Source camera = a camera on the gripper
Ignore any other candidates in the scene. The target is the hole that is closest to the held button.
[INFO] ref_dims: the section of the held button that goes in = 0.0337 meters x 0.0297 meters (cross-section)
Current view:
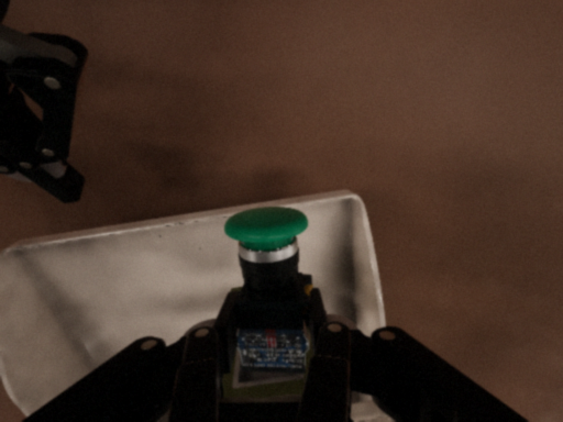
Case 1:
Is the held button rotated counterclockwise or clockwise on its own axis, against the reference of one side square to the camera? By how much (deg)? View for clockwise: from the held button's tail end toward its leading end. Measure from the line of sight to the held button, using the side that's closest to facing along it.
clockwise, 11 degrees
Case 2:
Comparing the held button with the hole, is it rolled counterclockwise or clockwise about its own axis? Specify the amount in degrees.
clockwise, 7 degrees
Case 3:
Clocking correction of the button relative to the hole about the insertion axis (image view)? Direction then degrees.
CCW 7 deg
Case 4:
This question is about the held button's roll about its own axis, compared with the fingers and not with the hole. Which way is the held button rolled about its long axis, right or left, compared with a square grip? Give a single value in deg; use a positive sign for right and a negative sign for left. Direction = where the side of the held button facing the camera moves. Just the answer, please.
-6
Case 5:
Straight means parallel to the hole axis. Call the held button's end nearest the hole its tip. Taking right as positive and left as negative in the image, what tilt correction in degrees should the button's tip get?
7°
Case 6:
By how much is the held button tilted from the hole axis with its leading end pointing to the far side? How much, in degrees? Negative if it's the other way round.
-8
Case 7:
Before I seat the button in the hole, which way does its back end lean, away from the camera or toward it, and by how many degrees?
Away from the camera, by 8 degrees.
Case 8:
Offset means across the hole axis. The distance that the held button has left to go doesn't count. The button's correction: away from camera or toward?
Away from the camera.
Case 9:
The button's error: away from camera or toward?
Toward the camera.
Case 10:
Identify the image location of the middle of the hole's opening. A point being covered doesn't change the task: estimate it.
(268, 355)
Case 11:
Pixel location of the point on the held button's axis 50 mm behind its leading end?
(270, 268)
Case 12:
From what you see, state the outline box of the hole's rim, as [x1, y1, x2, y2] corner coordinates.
[237, 331, 298, 383]
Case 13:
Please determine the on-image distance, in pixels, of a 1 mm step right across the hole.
1.6
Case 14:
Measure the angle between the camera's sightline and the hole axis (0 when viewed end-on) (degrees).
40 degrees
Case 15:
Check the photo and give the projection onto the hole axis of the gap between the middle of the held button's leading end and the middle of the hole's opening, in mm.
19 mm
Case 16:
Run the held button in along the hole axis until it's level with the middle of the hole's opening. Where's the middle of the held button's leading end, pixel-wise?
(282, 373)
